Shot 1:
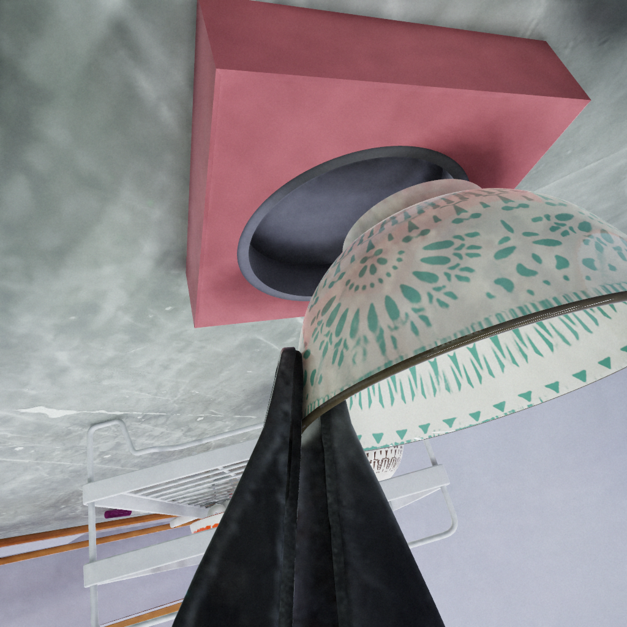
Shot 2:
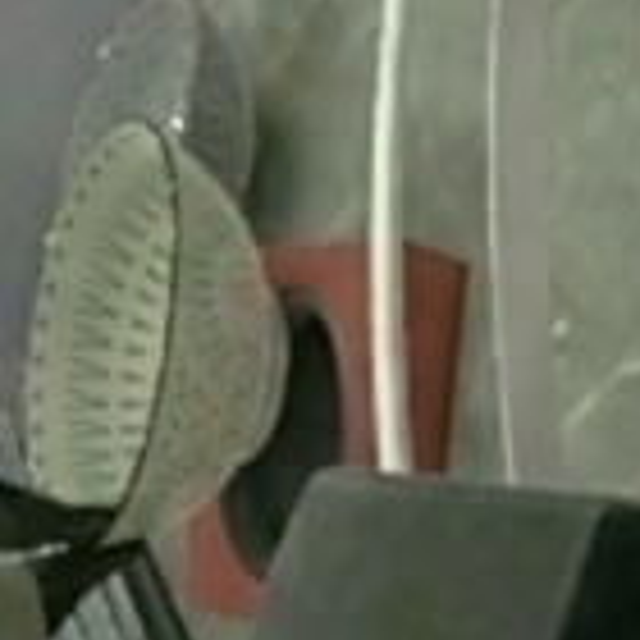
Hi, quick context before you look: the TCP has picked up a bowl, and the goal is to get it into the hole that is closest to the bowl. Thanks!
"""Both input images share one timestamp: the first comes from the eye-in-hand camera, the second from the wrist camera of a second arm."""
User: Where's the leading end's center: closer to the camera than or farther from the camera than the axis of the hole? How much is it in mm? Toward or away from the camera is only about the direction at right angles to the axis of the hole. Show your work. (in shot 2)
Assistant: Shot 2: leading end at x=247, y=372, hole at x=276, y=433
Shot 1: leading end at x=413, y=231, hole at x=355, y=239
Let g be the gap along the axis, d the offset away from shot 2's camera, and s the offset downward in shot 2
s ≈ -15.3 mm
In shot 2 it looks 13.0 mm out along the axis: 0.86 g + 0.52 d + 0.01 s = 13.0
In shot 1 it looks 4.7 mm out along the axis: 0.84 g - 0.44 d - 0.32 s = 4.7
Solving: g = 7.0 mm, d = 13.8 mm
Answer: 13.8 mm farther
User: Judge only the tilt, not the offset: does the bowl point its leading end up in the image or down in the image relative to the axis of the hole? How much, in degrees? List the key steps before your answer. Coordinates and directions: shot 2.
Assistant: Leading end at x=247, y=372
20 mm back along its center line: x=198, y=359
If it were straight, that would be at x=198, y=358
The difference has a component of 0.5 px down in the image
At about 3.5 px/mm, that's 0.5 / 3.5 = 0.1 mm
Its tail end leans asin(0.1 / 20) = 0° that way
Answer: 0°
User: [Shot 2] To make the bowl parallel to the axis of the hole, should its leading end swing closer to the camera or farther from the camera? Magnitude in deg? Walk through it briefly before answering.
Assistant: If it were straight, the bowl would be seen about 60° from end-on
It's seen about 60° from end-on
Its tail end leans 60 - 60 = 0°
Answer: 0°
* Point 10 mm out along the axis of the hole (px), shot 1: x=363, y=261
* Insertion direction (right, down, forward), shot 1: [-0.25, -0.87, 0.43]
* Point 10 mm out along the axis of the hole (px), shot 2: x=252, y=427
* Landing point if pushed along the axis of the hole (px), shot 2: x=264, y=376
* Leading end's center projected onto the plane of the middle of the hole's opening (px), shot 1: x=406, y=216
